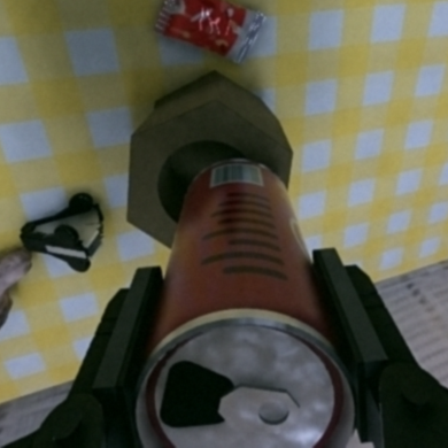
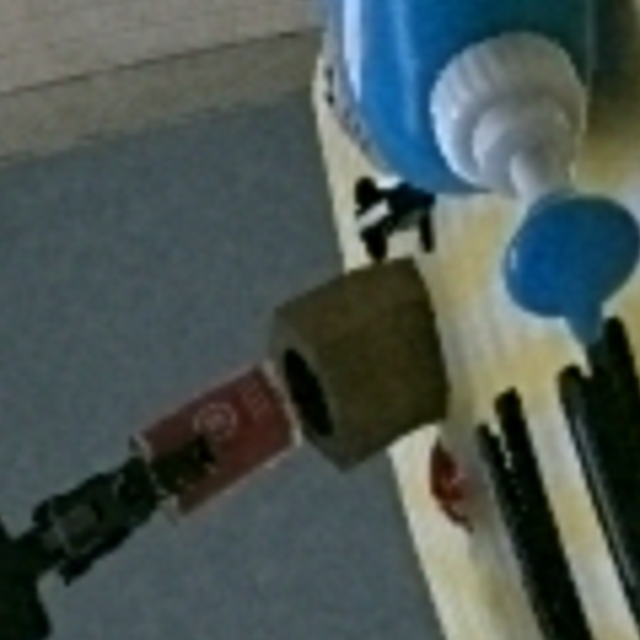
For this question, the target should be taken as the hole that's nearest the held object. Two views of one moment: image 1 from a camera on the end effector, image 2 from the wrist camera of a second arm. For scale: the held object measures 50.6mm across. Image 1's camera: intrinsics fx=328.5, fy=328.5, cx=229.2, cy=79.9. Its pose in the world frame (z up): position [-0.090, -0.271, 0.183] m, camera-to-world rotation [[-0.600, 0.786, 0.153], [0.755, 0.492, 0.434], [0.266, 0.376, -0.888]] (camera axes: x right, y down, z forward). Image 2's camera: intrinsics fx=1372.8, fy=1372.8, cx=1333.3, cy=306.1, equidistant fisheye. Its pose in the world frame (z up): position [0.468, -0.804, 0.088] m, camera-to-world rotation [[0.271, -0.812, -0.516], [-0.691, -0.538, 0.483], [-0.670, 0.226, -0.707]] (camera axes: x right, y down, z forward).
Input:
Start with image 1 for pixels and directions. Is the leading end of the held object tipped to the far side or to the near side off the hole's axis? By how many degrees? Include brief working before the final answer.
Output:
Leading end at (237, 206)
50 mm back along its center line: (240, 290)
If it were straight, that would be at (238, 291)
The difference has a component of 2.0 px to the near side
At about 2.64 px/mm, that's 2.0 / 2.64 = 0.8 mm
Its tail end leans asin(0.8 / 50) = 1° that way, so its leading end points to the far side
=> far side, 1 deg

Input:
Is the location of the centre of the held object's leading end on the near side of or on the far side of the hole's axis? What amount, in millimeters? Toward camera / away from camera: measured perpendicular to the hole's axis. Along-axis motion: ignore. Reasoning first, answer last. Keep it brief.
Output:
Image 1: leading end at (237, 206), hole at (207, 188)
Image 2: leading end at (277, 404), hole at (307, 393)
Let g be the gap along the axis, d the offset away from image 1's camera, and s the offset to the right in image 1
s ≈ 15.2 mm
In image 1 it looks 6.3 mm out along the axis: 0.48 g + 0.87 d - 0.08 s = 6.3
In image 2 it looks 18.3 mm out along the axis: 0.95 g - 0.04 d + 0.32 s = 18.3
Solving: g = 14.2 mm, d = 0.8 mm
=> far side, 0.8 mm
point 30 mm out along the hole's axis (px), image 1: (202, 223)
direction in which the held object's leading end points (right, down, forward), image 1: [0.00, -0.17, 0.99]
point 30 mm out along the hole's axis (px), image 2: (263, 418)
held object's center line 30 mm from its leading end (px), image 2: (233, 430)
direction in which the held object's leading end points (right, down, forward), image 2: [0.39, -0.41, 0.82]
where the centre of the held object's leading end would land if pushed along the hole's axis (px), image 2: (297, 393)
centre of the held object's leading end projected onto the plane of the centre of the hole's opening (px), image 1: (236, 191)
